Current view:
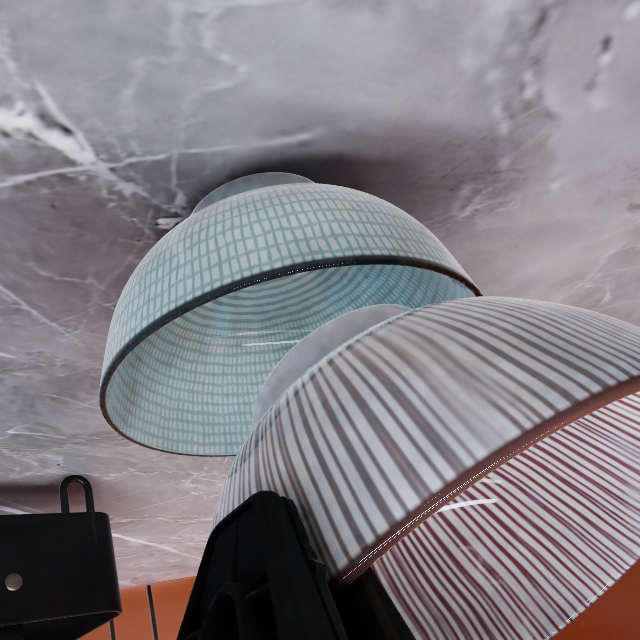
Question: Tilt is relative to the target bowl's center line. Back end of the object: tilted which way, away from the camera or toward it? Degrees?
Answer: Toward the camera, 12°

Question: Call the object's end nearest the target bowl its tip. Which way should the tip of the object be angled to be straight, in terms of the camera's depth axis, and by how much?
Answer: Toward the camera, 12°

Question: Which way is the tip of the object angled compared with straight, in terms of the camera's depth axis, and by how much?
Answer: Away from the camera, 12°

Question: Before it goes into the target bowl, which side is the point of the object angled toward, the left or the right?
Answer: It's angled toward the left.

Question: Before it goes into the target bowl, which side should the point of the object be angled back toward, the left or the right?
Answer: It should be angled back toward the right.

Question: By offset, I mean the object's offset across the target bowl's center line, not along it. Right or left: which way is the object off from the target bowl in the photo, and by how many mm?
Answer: Right, 10.6 mm

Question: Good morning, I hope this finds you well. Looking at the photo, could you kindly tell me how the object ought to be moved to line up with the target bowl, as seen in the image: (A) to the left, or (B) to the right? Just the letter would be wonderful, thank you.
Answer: A

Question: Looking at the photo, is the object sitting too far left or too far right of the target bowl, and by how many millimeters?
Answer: Too far right, 10.6 mm

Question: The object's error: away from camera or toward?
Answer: Toward the camera.

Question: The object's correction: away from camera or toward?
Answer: Away from the camera.
